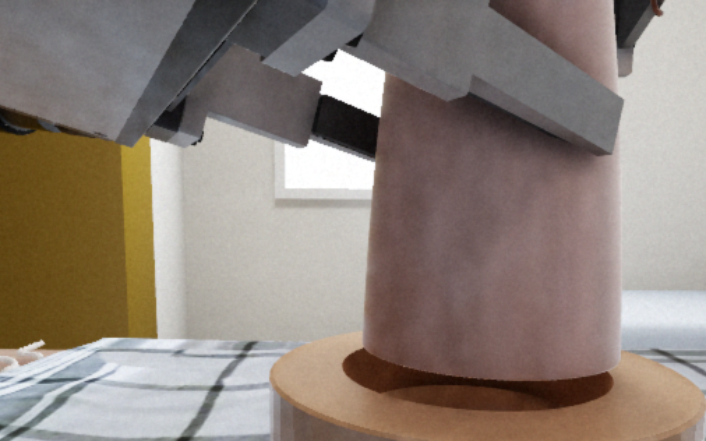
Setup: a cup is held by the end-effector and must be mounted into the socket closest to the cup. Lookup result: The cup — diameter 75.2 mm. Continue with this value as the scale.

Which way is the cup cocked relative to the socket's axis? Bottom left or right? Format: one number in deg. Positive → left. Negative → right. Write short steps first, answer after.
Bottom at (484, 346)
50 mm back along its center line: (491, 181)
If it were straight, that would be at (490, 181)
The difference has a component of 1.1 px right
At about 3.46 px/mm, that's 1.1 / 3.46 = 0.3 mm
Its upper end leans asin(0.3 / 50) = 0° that way
Answer: 0
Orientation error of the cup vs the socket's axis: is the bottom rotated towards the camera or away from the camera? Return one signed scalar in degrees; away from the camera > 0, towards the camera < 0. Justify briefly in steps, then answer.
If it were straight, the cup would be seen about 77° from end-on
It's seen about 78° from end-on
Its upper end leans 78 - 77 = 1° away from the camera, so its bottom points towards the camera
Answer: -1
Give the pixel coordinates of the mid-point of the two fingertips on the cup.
(497, 146)
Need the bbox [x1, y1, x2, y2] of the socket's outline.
[342, 337, 613, 411]
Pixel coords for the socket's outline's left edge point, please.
(345, 357)
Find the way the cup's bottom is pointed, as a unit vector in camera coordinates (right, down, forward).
[-0.02, 1.00, 0.10]
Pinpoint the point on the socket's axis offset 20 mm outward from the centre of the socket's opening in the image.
(473, 300)
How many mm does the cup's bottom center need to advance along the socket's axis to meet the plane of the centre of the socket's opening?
5.6 mm
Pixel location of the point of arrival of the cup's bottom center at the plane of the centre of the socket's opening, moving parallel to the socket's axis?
(484, 364)
